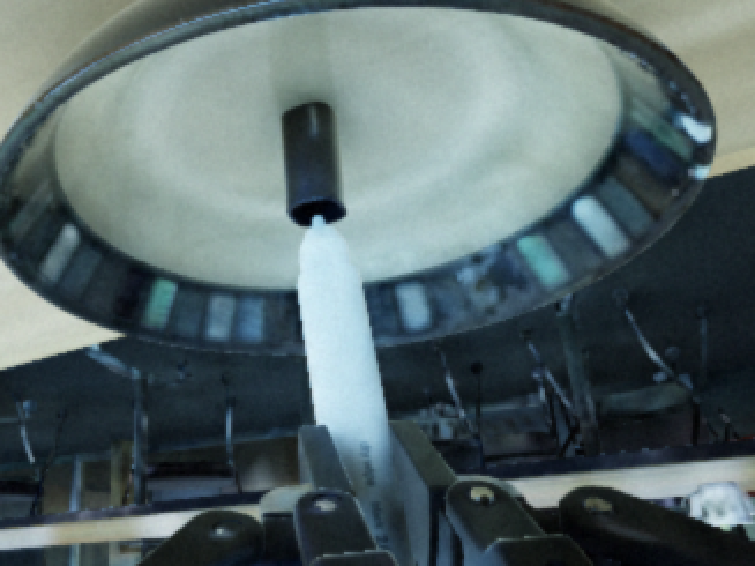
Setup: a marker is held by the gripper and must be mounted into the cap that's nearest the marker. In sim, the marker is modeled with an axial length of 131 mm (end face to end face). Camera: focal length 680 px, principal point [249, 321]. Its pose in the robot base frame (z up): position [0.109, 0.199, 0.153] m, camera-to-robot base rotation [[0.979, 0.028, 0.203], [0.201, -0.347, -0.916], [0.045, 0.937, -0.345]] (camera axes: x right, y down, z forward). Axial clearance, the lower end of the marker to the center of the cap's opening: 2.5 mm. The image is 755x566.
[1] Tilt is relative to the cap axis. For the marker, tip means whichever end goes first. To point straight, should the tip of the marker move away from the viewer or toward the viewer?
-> toward

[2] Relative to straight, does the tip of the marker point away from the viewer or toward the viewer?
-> away

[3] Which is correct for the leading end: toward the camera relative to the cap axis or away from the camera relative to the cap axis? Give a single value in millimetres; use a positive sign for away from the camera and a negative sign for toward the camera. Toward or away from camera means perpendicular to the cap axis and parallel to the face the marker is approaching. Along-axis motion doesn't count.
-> -1.6

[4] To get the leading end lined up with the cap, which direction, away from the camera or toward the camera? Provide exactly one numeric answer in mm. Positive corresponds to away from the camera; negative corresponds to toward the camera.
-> 1.6

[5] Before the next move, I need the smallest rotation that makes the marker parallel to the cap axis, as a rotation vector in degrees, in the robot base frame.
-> [13, 1, 0]

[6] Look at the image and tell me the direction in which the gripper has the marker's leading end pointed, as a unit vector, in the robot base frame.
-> [0.02, -0.22, -0.98]

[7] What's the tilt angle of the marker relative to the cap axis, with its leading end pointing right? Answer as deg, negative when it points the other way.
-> -3

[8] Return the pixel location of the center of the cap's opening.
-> [316, 212]

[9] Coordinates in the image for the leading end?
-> [317, 217]

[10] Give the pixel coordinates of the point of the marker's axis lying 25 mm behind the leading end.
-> [328, 282]

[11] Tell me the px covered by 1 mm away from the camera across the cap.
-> 1.6

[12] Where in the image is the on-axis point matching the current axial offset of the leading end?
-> [317, 219]

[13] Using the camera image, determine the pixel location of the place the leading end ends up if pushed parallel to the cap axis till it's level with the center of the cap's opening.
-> [317, 210]
